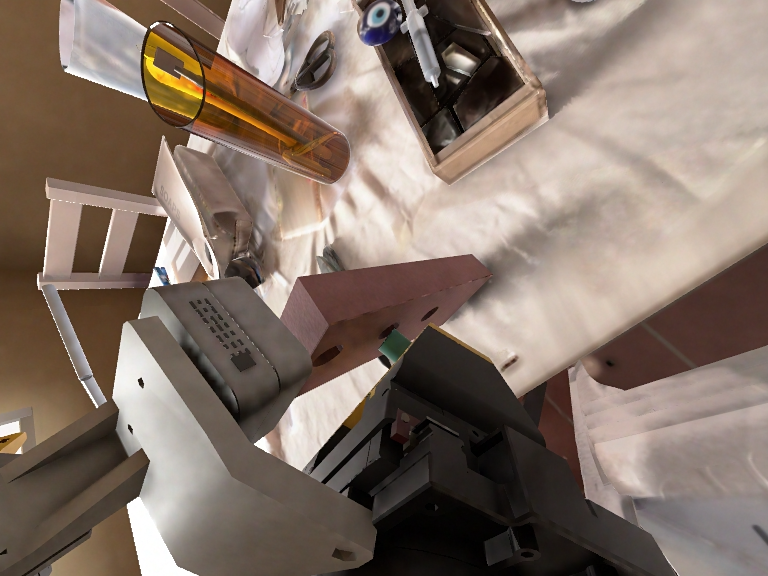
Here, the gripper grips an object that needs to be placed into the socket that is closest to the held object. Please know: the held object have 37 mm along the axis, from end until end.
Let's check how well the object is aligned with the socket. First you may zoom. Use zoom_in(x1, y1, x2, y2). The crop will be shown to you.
zoom_in(320, 290, 420, 390)
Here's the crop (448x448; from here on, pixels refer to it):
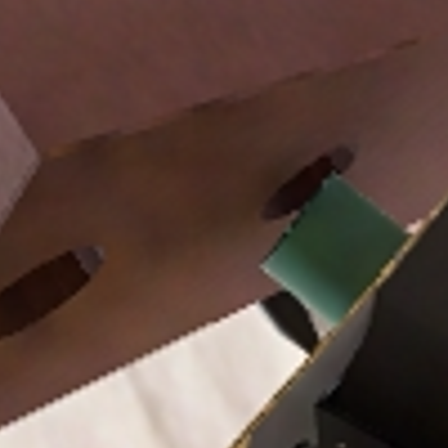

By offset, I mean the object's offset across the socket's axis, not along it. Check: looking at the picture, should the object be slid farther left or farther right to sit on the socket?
Farther right

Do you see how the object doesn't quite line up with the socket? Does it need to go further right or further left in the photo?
It needs to go further right.

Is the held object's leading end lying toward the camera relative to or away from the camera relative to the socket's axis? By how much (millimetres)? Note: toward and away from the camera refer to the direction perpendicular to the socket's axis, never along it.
Can't tell exactly from this view: probably between 22 mm toward and 11 mm toward. A closer look or another angle would help.

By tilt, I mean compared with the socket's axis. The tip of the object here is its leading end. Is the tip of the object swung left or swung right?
It's swung left.

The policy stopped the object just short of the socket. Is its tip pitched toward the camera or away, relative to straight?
Its tip is pitched toward the camera.
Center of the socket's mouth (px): (311, 182)
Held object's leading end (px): (296, 217)
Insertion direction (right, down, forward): [-0.58, -0.72, 0.38]
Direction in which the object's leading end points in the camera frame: [-0.78, -0.61, 0.11]
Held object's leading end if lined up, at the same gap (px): (335, 214)
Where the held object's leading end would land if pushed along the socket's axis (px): (270, 182)
